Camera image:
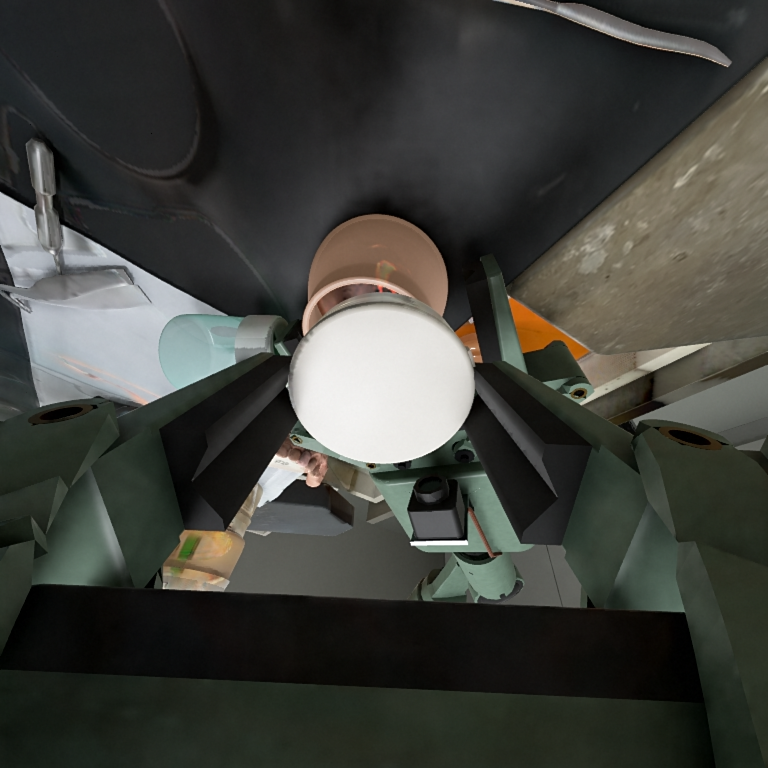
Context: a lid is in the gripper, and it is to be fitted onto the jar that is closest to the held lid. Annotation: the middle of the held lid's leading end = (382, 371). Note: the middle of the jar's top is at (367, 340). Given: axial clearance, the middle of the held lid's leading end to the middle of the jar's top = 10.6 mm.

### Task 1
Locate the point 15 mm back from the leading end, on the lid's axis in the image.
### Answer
(381, 392)

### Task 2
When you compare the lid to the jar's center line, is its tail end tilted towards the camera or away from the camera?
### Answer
Towards

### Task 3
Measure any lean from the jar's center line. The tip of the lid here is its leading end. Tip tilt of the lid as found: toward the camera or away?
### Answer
As found, the tip is tilted 16° away from the camera.

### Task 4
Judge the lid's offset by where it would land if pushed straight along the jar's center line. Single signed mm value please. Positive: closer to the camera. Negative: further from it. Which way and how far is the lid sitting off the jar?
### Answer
-4

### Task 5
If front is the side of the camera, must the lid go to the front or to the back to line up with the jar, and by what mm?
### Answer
To the front, 4 mm.

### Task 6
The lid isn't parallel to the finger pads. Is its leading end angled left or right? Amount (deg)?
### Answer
0 degrees

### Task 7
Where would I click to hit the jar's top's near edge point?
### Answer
(377, 278)

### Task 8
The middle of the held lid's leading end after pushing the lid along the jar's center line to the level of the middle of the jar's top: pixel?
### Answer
(385, 352)

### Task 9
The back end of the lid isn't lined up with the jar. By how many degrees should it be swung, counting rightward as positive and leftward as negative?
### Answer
-2°

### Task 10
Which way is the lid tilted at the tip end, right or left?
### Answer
Left

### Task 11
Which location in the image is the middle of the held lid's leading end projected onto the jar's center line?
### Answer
(363, 358)
